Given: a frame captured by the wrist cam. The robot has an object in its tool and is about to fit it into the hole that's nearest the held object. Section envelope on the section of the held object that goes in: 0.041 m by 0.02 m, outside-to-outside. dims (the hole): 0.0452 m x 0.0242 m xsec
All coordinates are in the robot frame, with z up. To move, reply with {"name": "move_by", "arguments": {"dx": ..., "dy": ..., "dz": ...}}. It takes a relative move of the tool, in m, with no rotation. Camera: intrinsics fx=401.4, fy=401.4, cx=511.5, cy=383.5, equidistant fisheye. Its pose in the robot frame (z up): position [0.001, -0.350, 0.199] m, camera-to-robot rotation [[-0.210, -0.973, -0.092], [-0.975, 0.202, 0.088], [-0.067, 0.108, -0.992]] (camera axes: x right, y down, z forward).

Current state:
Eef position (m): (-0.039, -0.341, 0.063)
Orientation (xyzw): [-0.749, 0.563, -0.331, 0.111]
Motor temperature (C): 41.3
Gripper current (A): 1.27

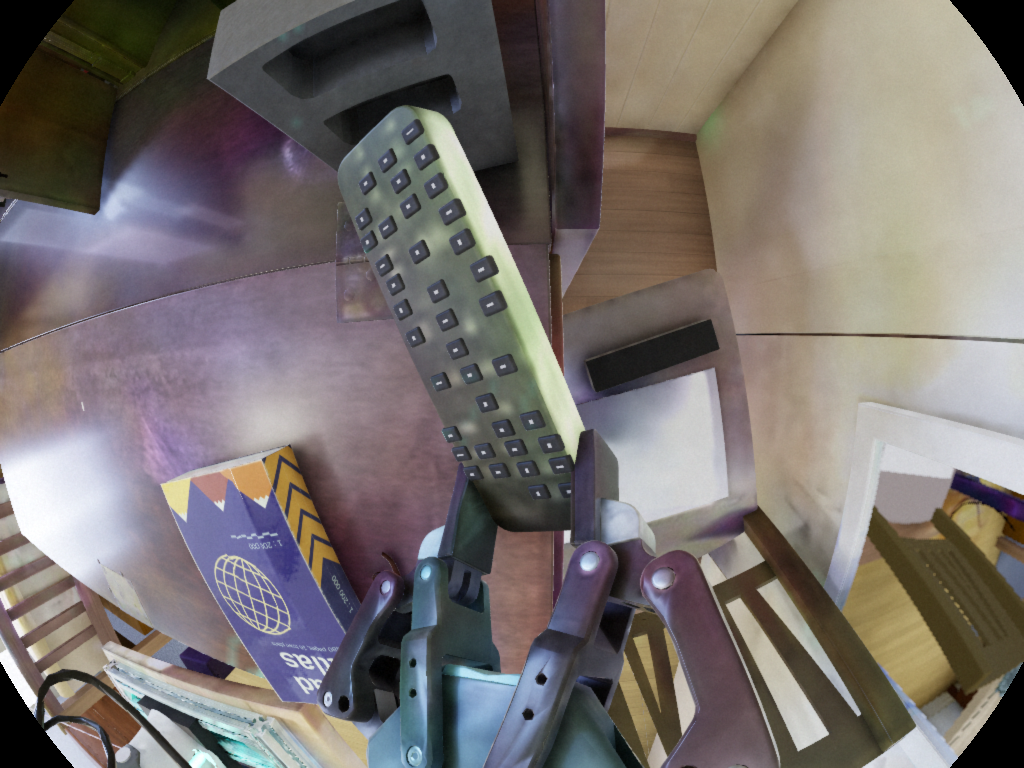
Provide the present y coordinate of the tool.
-0.341
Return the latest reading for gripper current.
1.27 A
